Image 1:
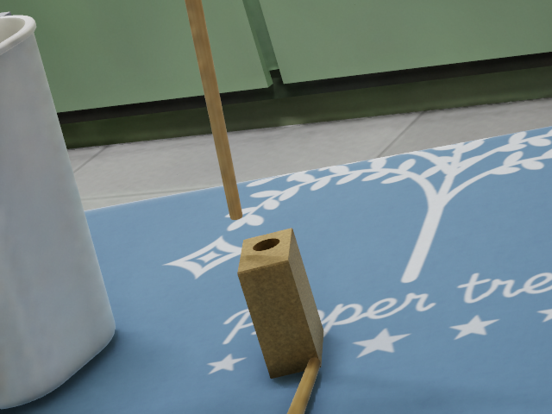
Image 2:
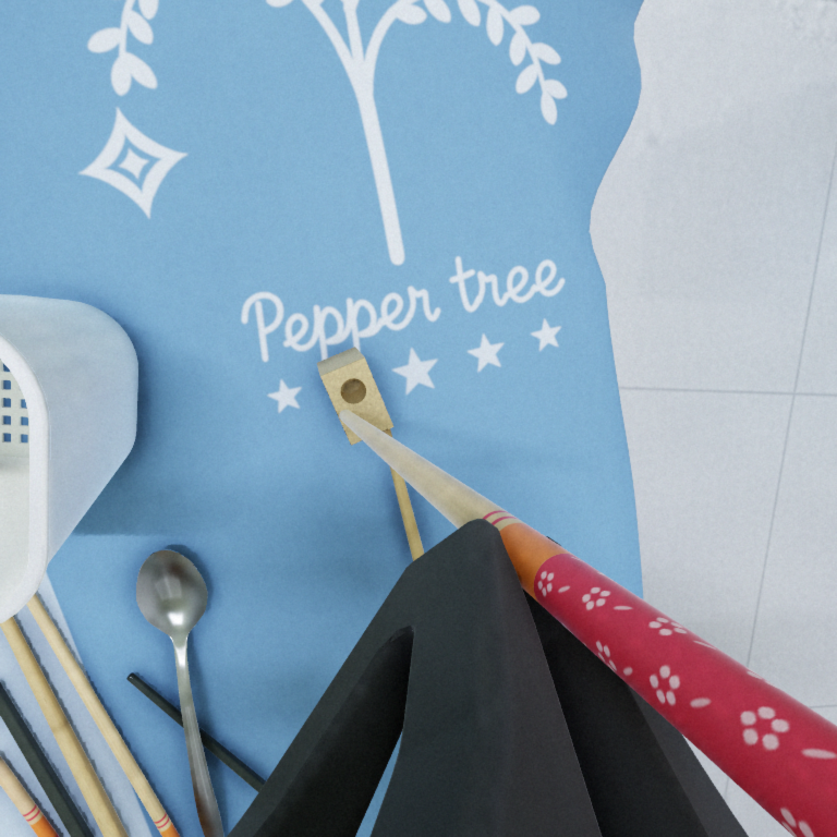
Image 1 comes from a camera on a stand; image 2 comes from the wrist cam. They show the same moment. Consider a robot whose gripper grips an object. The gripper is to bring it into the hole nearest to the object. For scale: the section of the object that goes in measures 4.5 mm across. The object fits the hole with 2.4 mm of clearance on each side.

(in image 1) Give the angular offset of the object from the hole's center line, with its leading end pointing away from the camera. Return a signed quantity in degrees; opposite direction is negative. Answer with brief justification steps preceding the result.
If it were straight, the object would be seen about 70° from end-on
It's seen about 73° from end-on
Its tail end leans 73 - 70 = 3° away from the camera, so its leading end points toward the camera
Answer: -3
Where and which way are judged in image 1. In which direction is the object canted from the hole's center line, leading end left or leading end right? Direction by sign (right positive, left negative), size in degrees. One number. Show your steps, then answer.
Leading end at (236, 218)
50 mm back along its center line: (207, 70)
If it were straight, that would be at (192, 75)
The difference has a component of 16.1 px right
At about 3.17 px/mm, that's 16.1 / 3.17 = 5.1 mm
Its tail end leans asin(5.1 / 50) = 6° that way, so its leading end points left
Answer: -6
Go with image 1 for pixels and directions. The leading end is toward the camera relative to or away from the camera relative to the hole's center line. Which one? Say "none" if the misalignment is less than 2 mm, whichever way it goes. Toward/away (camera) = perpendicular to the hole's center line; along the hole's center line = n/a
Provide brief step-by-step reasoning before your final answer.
Leading end at (236, 218), hole at (266, 244)
Gap along the axis ≈ 12.8 mm
Pushed straight in, it lands at (247, 253)
Its miss has a component of 3.3 px toward the camera
Scale that way ≈ 1.09 px/mm
Offset = 3.3 / 1.09 = 3.0 mm
Answer: toward
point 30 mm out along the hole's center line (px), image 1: (240, 161)
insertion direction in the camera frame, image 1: [0.28, 0.90, 0.34]
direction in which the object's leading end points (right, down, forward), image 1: [0.18, 0.94, 0.29]
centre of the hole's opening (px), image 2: (353, 391)
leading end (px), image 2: (345, 415)
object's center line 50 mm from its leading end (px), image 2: (369, 434)
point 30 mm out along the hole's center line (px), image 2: (361, 406)
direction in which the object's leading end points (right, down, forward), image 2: [-0.24, -0.11, 0.97]
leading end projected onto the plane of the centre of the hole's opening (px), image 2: (342, 408)
